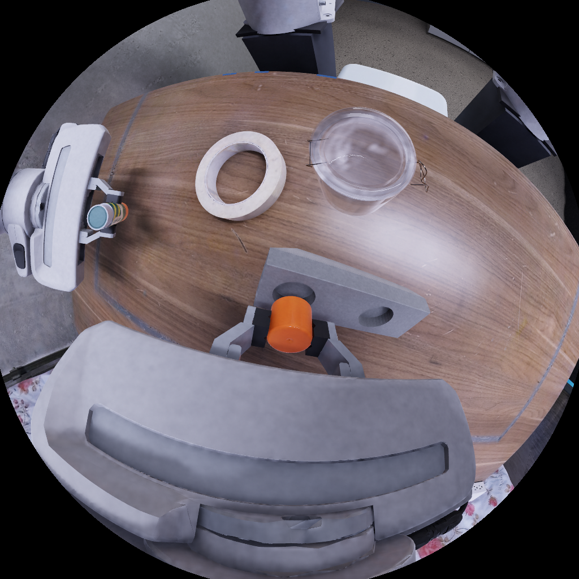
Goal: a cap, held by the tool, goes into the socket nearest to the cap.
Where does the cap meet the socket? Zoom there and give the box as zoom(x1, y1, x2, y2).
zoom(230, 240, 360, 370)
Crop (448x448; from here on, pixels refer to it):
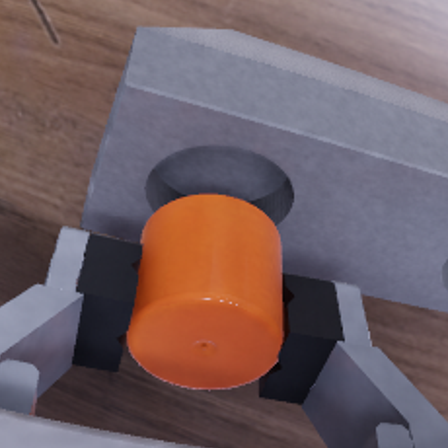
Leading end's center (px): (211, 246)
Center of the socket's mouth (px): (219, 196)
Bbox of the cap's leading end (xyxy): [141, 194, 280, 292]
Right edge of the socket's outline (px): (293, 202)
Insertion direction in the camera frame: [0.07, -0.75, 0.66]
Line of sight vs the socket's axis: 51°
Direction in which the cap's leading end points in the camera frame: [0.05, -0.63, 0.77]
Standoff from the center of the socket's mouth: 15.0 mm
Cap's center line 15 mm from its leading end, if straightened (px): (205, 314)
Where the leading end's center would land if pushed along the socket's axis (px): (215, 186)
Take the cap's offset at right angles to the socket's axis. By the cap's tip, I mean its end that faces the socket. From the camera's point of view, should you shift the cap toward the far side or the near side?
The far side
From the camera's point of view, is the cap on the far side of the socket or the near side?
The near side
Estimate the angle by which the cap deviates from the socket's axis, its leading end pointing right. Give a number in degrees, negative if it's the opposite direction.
-1
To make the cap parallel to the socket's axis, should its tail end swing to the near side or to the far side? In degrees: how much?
Far side, 10°
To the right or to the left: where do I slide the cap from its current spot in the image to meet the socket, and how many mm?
To the right, 0.8 mm
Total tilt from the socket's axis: 10°
